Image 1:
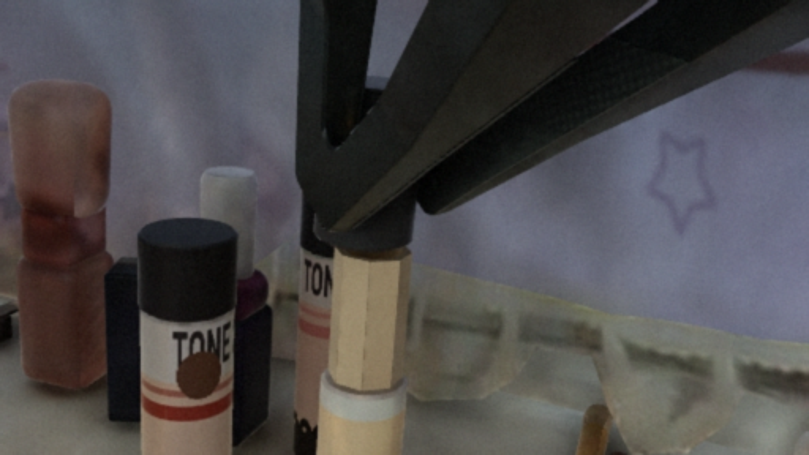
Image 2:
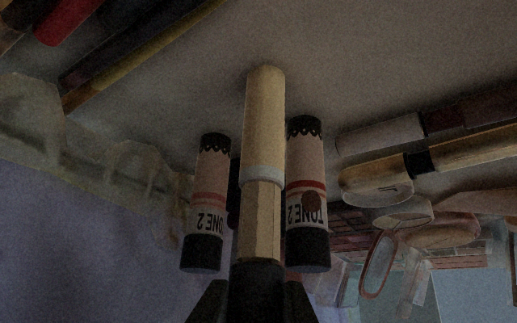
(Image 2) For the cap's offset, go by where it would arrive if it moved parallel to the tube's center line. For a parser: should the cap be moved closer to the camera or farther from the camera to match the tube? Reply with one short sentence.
It should be moved closer to the camera.
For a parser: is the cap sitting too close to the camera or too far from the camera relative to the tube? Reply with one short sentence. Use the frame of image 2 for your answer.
It is too far from the camera.
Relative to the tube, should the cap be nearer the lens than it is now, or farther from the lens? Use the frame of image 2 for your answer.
Nearer
